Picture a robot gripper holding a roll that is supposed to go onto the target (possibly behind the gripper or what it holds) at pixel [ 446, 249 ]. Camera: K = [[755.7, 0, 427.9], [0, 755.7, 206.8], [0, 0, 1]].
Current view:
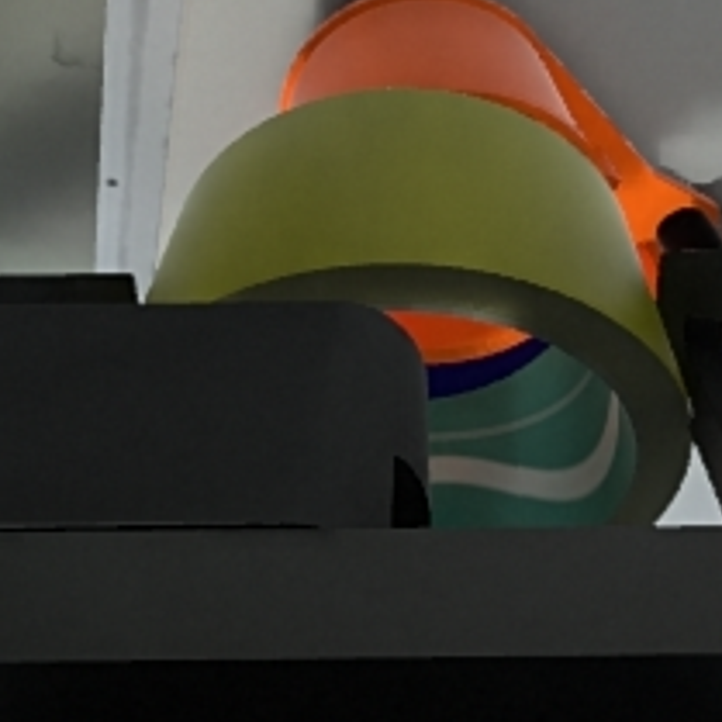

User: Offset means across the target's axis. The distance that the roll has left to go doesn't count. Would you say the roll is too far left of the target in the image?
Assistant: Yes
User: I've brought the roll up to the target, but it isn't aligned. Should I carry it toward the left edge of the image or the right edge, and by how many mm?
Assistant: The right edge, 10.3 mm
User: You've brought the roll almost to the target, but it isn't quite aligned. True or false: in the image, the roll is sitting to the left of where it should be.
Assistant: True
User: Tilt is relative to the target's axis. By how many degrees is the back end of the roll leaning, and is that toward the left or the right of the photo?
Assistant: 5°, toward the left.
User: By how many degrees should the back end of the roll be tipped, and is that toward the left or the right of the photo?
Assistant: 5°, toward the right.
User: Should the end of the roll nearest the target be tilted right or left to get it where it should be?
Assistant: left
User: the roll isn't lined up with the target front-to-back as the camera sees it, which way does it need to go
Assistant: forward, toward the camera
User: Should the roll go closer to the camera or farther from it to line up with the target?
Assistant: Closer
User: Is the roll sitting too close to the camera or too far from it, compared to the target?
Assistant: Too far
